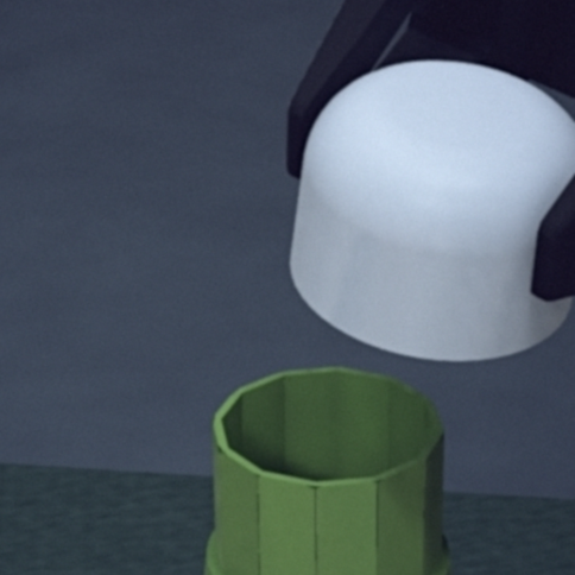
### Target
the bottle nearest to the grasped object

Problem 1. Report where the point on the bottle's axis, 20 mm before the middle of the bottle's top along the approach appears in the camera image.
(327, 316)

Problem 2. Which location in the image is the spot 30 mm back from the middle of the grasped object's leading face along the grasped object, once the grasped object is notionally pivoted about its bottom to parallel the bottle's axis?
(433, 97)

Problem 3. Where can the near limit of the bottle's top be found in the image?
(325, 487)

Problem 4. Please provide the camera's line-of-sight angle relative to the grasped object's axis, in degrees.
56°

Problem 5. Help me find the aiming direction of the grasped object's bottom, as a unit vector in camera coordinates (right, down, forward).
[-0.06, 0.81, 0.59]

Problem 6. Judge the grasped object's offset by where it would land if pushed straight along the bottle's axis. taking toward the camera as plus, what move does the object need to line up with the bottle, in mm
-7 mm

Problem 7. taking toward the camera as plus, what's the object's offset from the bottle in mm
+7 mm

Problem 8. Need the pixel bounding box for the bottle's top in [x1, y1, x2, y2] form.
[212, 367, 443, 486]

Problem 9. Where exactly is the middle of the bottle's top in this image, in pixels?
(327, 424)

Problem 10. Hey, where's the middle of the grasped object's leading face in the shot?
(430, 277)

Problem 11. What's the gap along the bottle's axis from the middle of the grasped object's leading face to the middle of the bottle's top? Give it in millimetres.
31 mm

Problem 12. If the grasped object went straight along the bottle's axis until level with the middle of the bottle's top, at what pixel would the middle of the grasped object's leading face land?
(427, 448)

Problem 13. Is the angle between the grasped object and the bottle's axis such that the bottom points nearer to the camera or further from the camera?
Further

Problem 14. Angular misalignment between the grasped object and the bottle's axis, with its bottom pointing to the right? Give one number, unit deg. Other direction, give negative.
-7

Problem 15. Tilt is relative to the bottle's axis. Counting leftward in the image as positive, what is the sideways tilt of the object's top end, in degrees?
-7°

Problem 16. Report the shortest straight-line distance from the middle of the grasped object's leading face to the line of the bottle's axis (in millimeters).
17 mm
